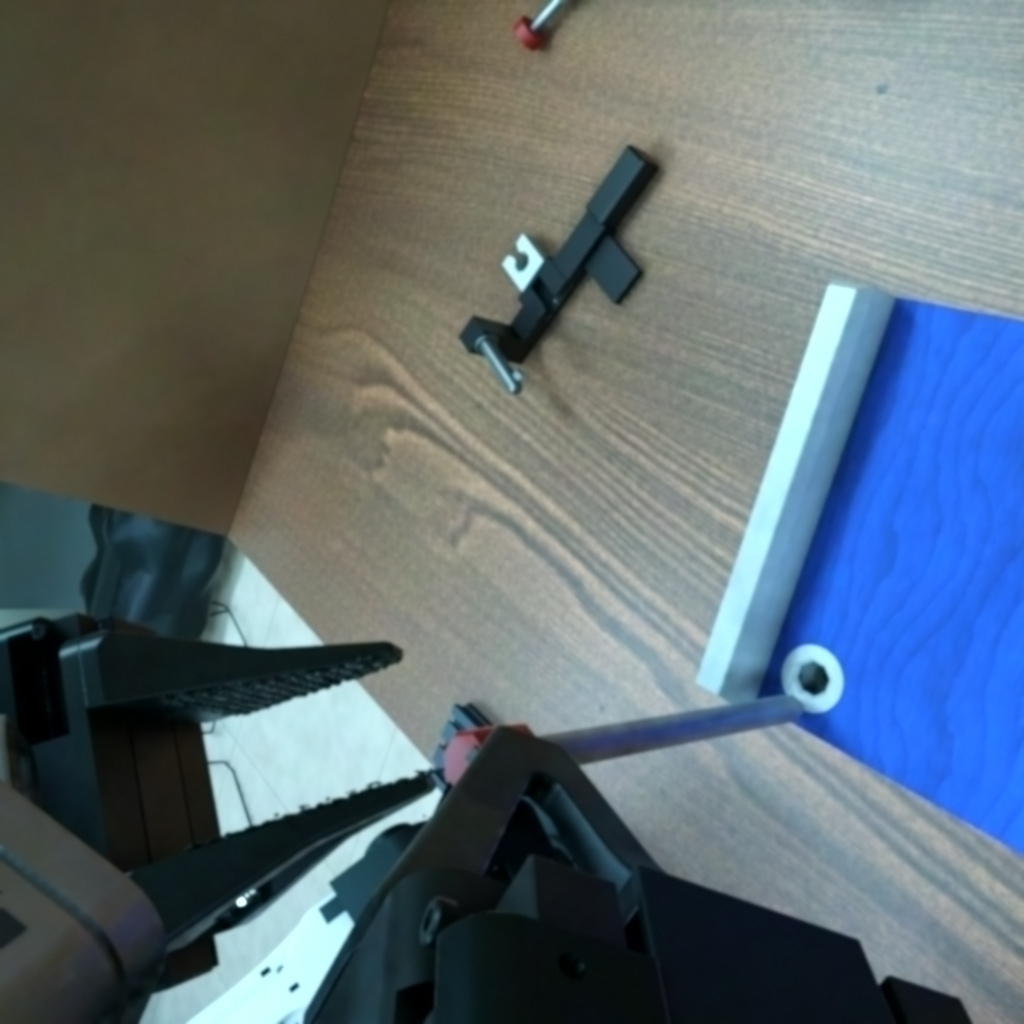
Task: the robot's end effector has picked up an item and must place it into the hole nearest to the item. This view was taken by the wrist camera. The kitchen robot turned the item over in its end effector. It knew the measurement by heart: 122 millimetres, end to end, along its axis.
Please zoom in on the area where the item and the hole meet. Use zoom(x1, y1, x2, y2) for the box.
zoom(720, 620, 870, 770)
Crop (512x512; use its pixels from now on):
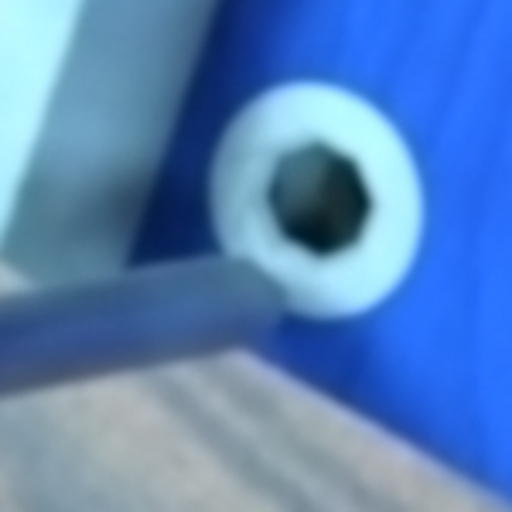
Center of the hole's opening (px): (312, 200)
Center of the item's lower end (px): (270, 295)
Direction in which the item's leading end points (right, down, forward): [0.71, 0.05, 0.70]
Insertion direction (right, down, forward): [0.72, 0.06, 0.69]
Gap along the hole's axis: 1.4 mm
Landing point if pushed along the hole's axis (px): (279, 294)
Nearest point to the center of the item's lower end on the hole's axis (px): (303, 201)
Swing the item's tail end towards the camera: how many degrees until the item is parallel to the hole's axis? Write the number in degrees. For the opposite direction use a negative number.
-1
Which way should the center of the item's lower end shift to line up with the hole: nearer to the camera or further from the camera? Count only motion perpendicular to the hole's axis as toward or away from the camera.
Nearer
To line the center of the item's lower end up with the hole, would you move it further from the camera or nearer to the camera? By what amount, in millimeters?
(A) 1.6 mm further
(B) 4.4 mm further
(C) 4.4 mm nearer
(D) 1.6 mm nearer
C
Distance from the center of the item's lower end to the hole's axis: 8.1 mm
